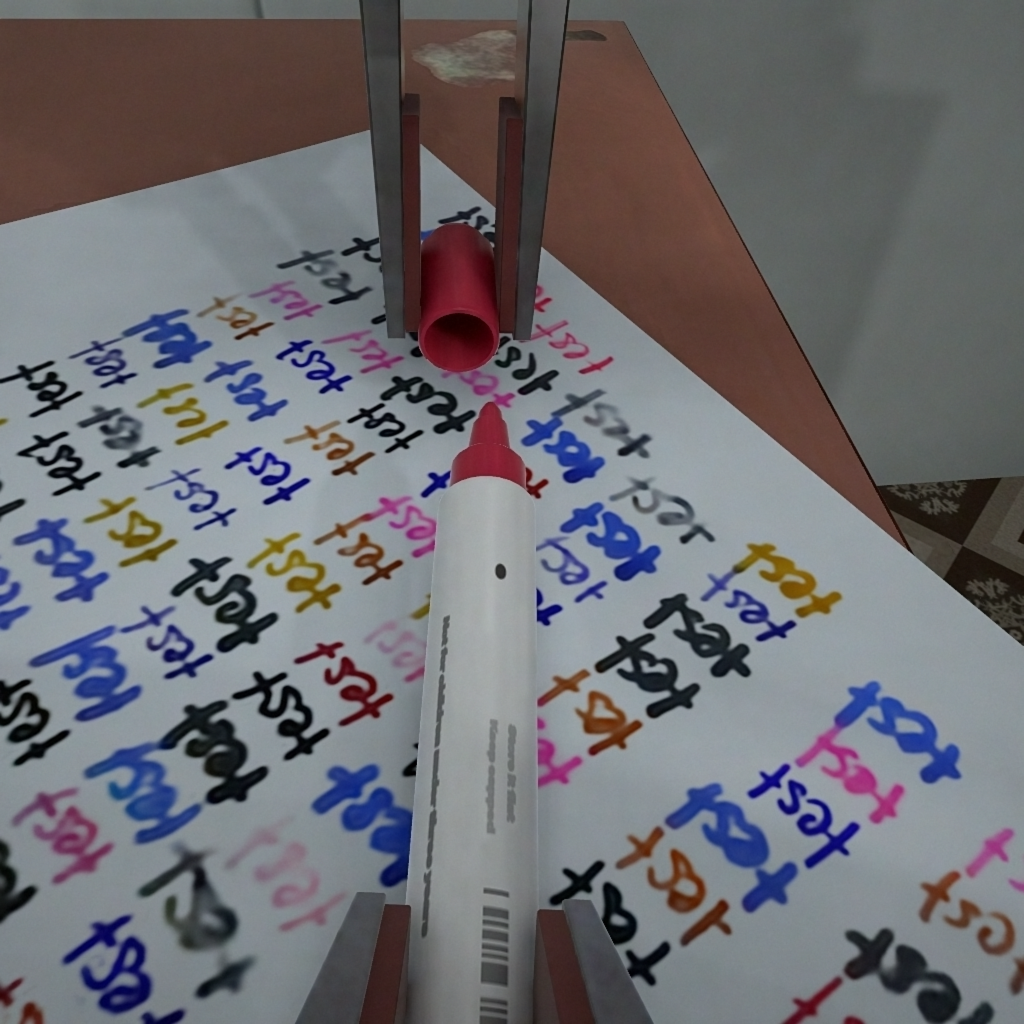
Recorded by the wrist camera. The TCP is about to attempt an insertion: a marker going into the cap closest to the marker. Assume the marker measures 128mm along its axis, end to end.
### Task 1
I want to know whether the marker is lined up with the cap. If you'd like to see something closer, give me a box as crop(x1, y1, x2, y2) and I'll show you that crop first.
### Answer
crop(330, 290, 600, 560)
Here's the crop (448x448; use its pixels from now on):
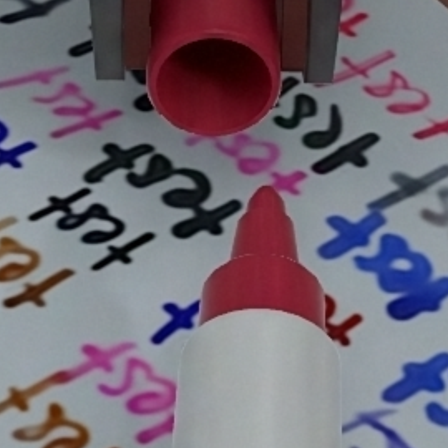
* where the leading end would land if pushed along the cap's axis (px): (260, 82)
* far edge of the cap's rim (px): (216, 131)
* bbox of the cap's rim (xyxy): [156, 38, 271, 131]
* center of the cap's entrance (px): (214, 85)
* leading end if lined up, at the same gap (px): (217, 191)
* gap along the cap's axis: 19.2 mm

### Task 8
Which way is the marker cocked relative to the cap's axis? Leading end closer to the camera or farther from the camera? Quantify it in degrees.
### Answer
closer, 0.2°
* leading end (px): (267, 187)
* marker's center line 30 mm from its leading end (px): (259, 385)
